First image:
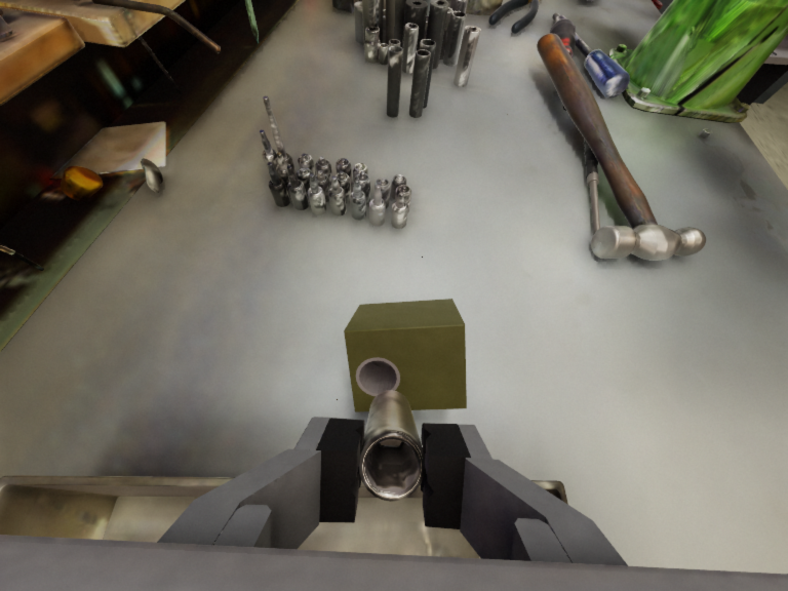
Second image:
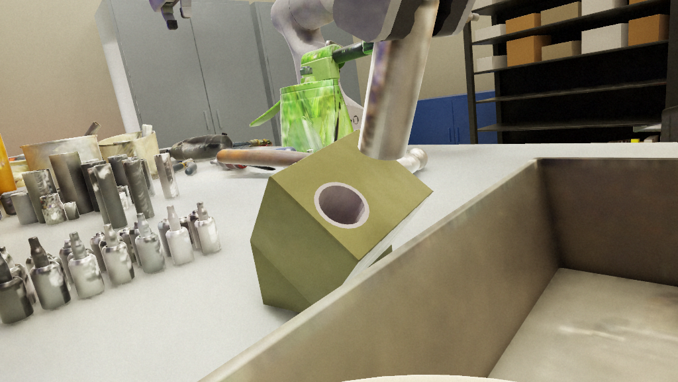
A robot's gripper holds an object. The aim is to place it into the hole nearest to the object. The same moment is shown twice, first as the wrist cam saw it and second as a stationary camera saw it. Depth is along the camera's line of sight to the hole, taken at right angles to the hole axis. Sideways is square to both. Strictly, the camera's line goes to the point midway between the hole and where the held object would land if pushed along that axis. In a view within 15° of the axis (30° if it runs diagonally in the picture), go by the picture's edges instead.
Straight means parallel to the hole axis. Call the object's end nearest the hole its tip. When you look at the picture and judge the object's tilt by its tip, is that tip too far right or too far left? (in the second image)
The tip is too far right.

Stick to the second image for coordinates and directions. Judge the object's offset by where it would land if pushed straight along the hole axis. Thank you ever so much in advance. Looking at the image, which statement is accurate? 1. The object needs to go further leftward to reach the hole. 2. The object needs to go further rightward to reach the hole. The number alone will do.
1

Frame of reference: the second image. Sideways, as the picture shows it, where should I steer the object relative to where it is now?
Further left

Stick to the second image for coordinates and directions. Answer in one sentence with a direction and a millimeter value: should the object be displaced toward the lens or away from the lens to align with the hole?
It should be displaced 7.7 mm toward the lens.

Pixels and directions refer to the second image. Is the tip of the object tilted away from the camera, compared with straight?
No

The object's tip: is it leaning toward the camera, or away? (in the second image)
toward

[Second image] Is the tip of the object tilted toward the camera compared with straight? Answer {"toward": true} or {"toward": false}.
{"toward": true}
